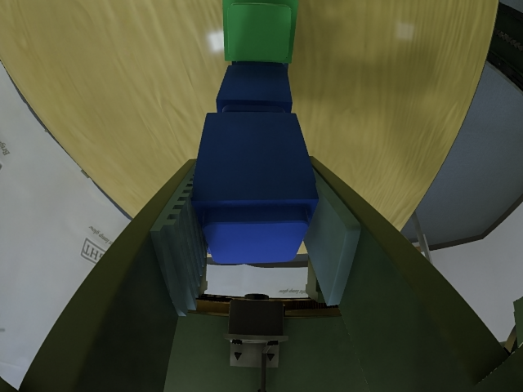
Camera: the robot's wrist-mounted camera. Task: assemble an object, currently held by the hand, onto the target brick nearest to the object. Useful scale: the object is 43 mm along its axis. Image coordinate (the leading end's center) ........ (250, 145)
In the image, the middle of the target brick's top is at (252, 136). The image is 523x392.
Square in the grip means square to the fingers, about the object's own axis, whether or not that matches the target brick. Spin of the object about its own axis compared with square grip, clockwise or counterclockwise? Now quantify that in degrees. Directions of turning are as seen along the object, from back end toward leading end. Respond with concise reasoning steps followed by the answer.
Across its leading end, its midline runs from (210, 146) to (290, 146)
Square in the fingers, that would run from (210, 147) to (290, 145)
So it's rolled about 1° clockwise
Final answer: 1° clockwise

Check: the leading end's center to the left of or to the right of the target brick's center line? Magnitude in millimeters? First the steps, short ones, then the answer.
Leading end at (250, 145), target brick at (252, 136)
Gap along the axis ≈ 10.6 mm
Pushed straight on, it lands at (251, 129)
Its miss has a component of 1.3 px left
Scale that way ≈ 2.3 px/mm
Offset = 1.3 / 2.3 = 0.6 mm
Final answer: 0.6 mm left

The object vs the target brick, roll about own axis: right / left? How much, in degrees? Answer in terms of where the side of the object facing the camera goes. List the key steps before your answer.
Across its leading end, its midline runs from (210, 146) to (290, 146)
Matched to the target brick, that would run from (210, 146) to (290, 145)
So it's rolled about 1° right
Final answer: 1° right

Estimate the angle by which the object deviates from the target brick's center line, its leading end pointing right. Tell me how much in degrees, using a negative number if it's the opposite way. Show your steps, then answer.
Leading end at (250, 145)
30 mm back along its center line: (253, 208)
If it were straight, that would be at (245, 210)
The difference has a component of 7.3 px right
At about 3.18 px/mm, that's 7.3 / 3.18 = 2.3 mm
Its back end leans asin(2.3 / 30) = 4° that way, so its leading end points left
Final answer: -4

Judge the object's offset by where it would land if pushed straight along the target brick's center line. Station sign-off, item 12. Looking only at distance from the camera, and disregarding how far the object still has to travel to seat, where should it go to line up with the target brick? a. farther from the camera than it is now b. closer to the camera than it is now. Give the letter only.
a

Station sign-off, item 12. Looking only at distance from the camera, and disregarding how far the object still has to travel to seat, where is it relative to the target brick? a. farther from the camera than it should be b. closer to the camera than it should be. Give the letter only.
b

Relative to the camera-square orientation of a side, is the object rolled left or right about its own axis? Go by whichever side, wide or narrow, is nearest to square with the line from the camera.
Right

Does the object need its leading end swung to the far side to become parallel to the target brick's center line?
No

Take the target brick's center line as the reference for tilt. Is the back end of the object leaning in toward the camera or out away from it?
toward
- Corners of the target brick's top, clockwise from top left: (220, 110), (287, 112), (280, 159), (224, 156)
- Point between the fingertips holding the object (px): (251, 189)
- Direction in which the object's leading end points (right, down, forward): [-0.06, -0.79, 0.60]
